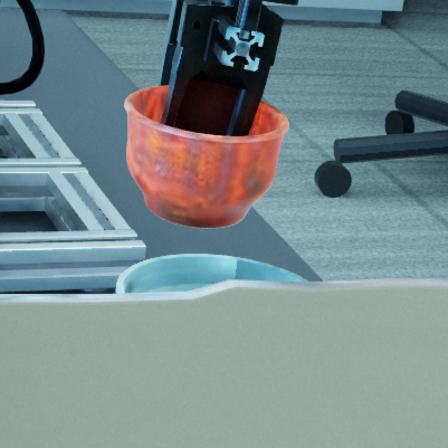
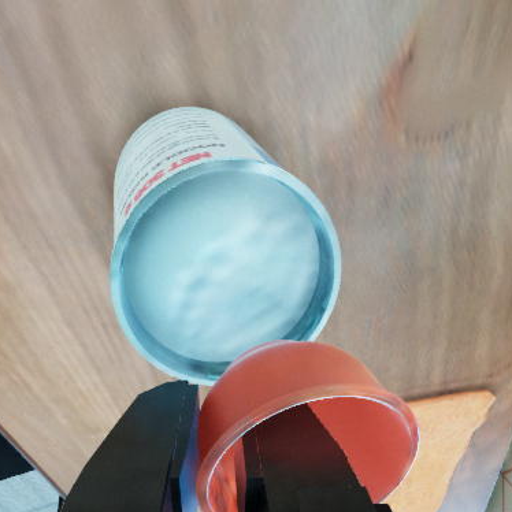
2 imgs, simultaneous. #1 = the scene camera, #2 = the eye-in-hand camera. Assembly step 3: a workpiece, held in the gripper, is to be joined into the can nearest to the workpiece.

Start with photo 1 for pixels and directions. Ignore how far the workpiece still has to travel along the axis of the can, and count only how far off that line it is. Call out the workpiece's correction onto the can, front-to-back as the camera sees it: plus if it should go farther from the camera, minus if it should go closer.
+6.8 mm

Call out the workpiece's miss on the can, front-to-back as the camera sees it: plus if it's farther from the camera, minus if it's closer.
-6.8 mm

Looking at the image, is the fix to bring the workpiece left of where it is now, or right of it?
The fix is to bring it right.
